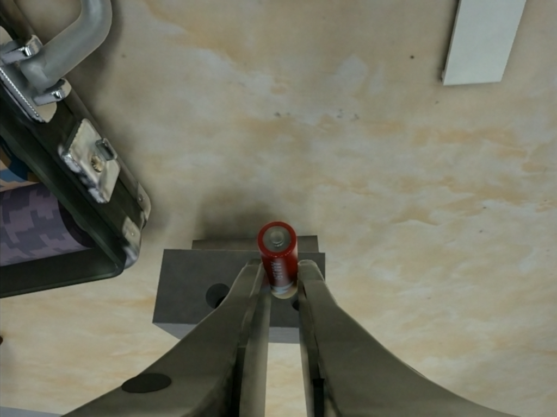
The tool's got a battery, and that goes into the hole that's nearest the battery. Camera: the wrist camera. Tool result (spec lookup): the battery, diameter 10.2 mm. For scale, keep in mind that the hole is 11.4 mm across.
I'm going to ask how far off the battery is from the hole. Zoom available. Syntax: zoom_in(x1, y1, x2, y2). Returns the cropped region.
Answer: zoom_in(240, 250, 360, 370)
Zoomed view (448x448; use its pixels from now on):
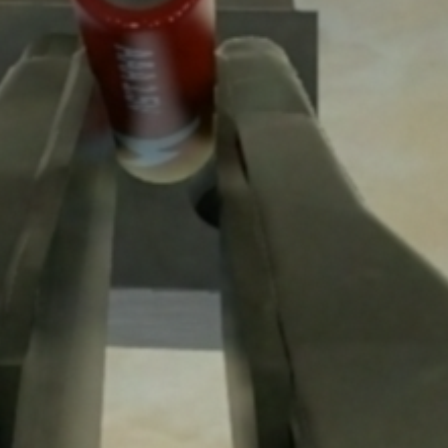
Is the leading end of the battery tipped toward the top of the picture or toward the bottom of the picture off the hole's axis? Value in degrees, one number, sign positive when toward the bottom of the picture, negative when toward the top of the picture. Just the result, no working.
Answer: 0
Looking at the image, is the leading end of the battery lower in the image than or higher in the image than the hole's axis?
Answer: Lower
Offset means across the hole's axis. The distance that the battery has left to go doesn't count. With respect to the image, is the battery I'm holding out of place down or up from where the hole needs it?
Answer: down
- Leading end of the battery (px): (163, 130)
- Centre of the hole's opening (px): (235, 182)
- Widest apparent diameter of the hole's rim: 100 px
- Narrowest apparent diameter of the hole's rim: 98 px
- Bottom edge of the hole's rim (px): (236, 232)
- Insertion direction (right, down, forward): [0.05, 0.42, 0.91]
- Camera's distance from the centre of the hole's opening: 19.5 cm
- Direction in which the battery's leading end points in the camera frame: [0.05, 0.43, 0.90]
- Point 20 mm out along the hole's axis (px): (234, 136)
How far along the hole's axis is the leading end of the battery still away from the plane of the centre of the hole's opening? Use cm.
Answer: Can't tell exactly from nearly end-on: roughly 2.80 to 4.80 cm. A side view would settle it.
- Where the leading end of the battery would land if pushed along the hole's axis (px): (178, 222)
